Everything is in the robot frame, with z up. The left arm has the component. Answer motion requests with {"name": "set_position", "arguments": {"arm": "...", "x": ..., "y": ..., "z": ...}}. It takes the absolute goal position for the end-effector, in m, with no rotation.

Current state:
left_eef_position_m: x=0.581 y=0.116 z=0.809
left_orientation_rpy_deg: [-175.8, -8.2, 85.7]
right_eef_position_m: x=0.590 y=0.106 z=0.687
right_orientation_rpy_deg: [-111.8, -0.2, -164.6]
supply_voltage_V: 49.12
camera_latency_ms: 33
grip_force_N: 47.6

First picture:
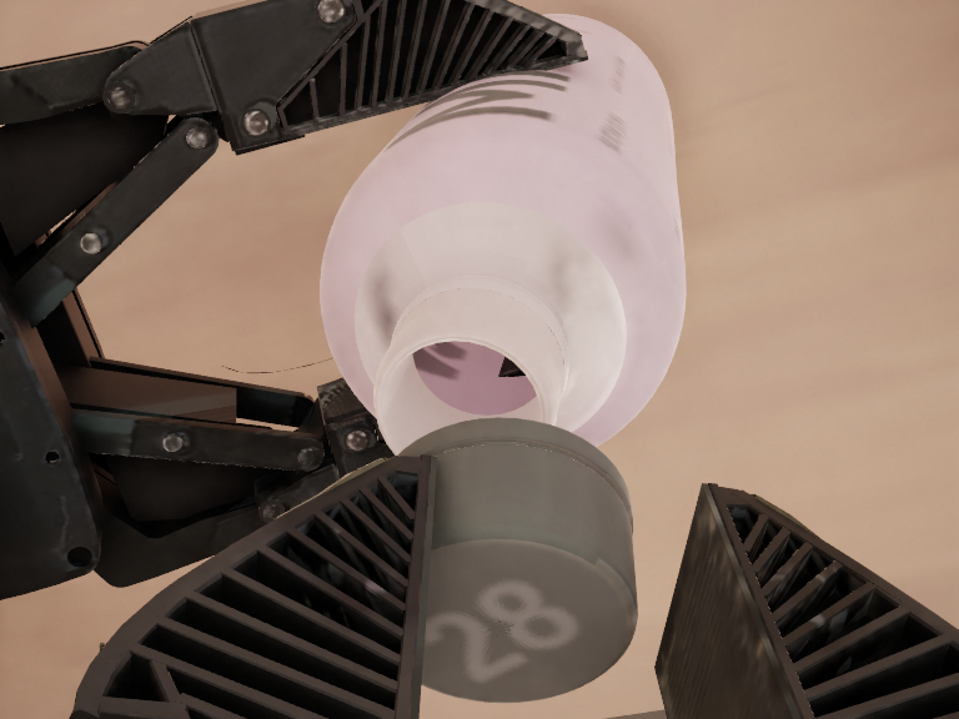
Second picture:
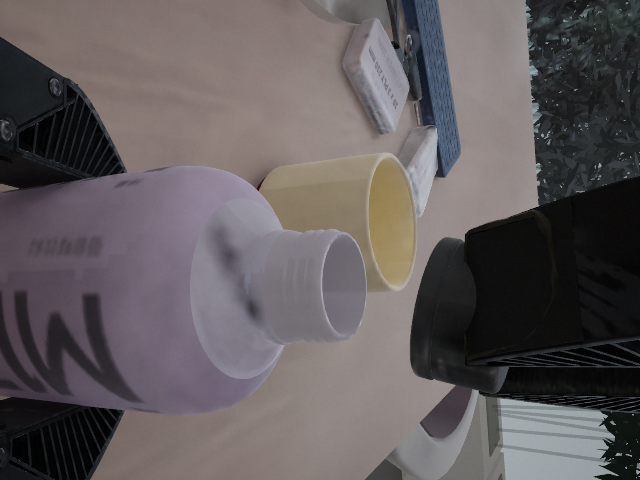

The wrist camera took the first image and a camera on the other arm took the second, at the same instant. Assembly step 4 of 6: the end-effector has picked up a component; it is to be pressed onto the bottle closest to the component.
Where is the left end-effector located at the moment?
x=0.581 y=0.116 z=0.809
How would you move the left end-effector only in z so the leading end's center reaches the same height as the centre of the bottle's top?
{"name": "set_position", "arguments": {"arm": "left", "x": 0.581, "y": 0.116, "z": 0.792}}
